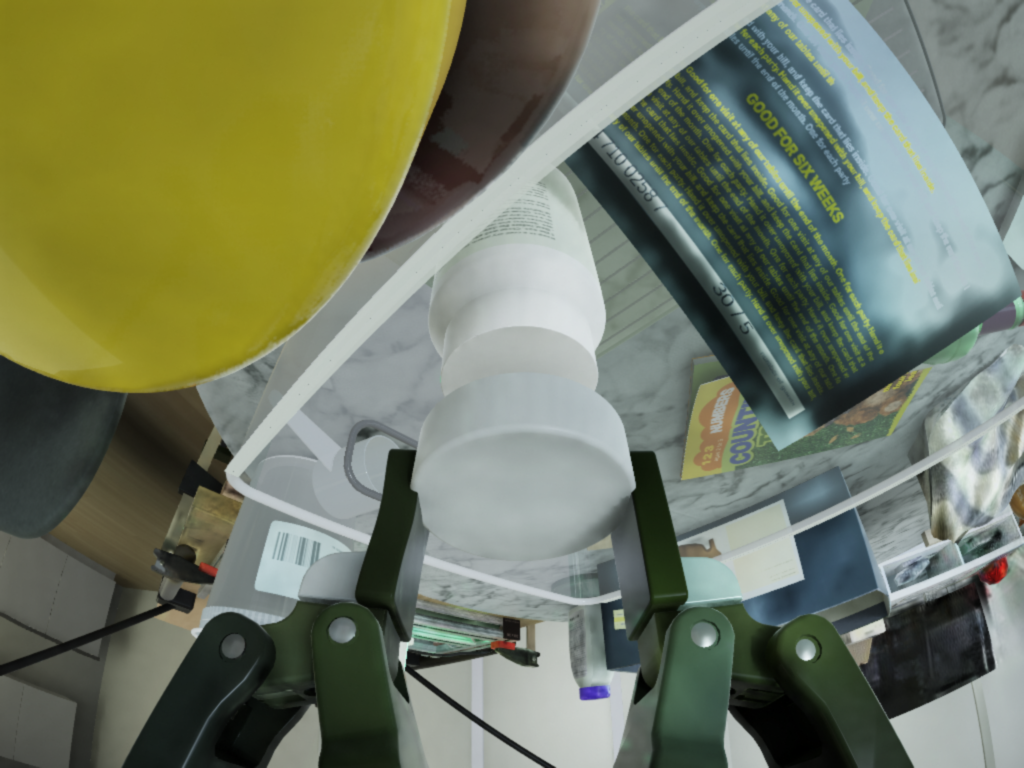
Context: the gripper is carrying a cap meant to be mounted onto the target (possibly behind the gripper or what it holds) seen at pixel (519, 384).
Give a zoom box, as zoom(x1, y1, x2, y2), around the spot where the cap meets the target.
zoom(400, 250, 770, 620)
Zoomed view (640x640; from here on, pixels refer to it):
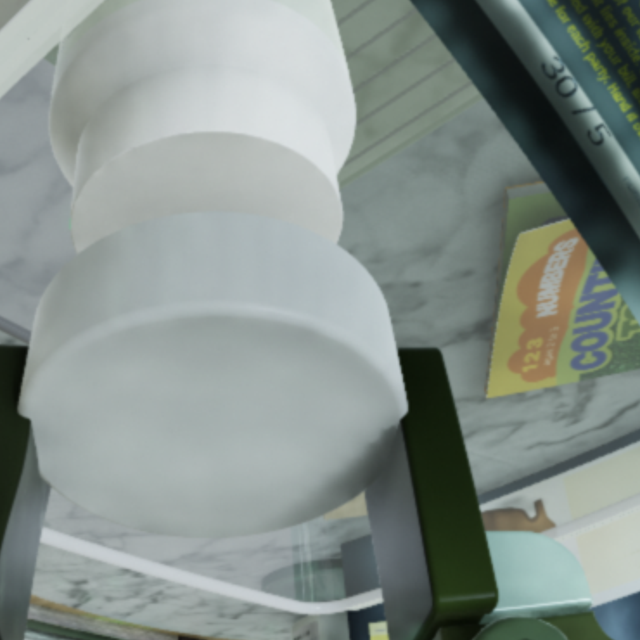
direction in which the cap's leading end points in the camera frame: [0.01, -0.64, 0.77]
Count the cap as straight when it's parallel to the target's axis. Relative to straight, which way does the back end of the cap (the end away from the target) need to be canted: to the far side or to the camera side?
Far side
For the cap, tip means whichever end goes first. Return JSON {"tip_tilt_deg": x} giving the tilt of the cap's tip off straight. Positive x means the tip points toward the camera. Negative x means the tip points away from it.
{"tip_tilt_deg": -9}
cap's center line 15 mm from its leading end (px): (212,442)
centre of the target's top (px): (206,232)
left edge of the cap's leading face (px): (35,352)
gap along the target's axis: 22 mm
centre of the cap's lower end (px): (211,349)
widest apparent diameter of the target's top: 272 px
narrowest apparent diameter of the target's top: 179 px
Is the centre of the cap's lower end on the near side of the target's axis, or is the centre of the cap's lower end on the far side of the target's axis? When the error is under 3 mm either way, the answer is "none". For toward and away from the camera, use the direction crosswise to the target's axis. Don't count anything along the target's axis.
none
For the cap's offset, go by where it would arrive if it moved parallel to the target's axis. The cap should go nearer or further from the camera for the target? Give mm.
Further, 2 mm.
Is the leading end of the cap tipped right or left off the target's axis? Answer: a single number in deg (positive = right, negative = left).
1
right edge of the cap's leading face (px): (389,343)
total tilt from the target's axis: 9°
